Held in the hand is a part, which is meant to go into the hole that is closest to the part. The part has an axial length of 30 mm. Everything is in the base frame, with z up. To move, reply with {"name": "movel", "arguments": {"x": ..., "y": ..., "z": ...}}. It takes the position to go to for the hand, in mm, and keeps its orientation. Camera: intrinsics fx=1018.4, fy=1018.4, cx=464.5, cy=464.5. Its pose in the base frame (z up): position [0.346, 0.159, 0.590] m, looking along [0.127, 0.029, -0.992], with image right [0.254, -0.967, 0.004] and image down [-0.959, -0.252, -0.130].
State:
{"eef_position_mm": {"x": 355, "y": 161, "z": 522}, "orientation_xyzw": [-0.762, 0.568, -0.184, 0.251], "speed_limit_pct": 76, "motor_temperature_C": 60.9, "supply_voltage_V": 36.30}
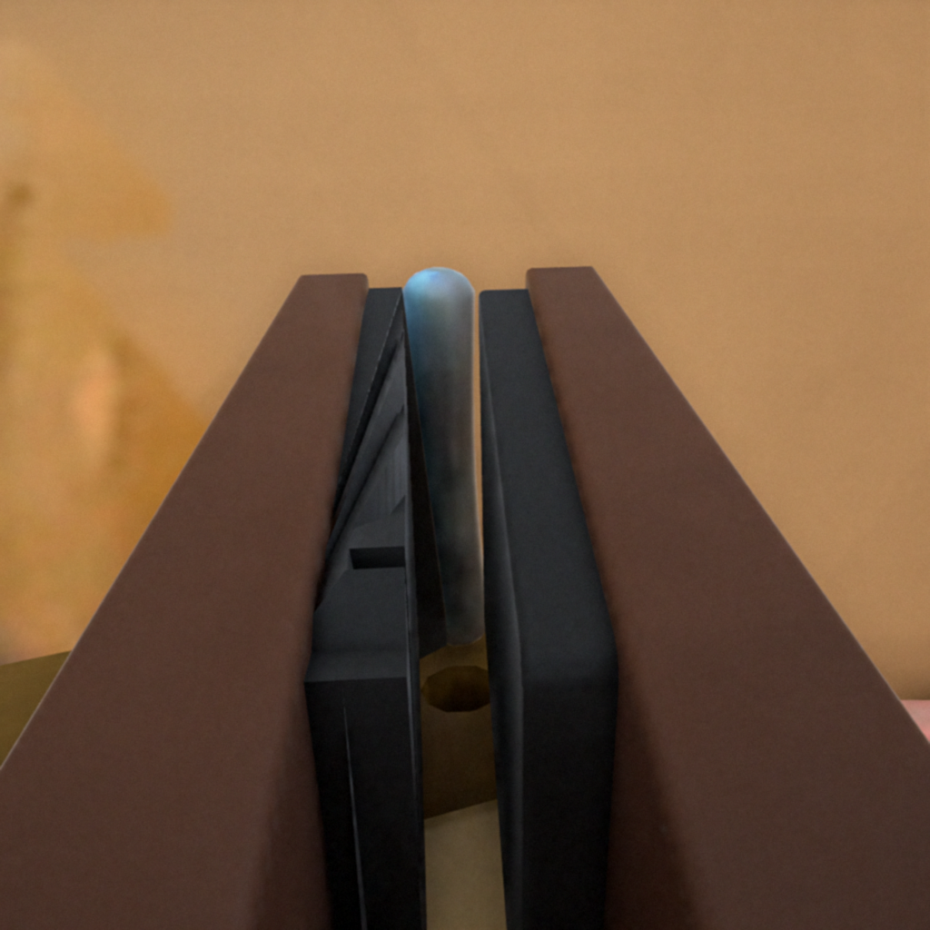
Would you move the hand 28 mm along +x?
{"name": "movel", "arguments": {"x": 383, "y": 161, "z": 522}}
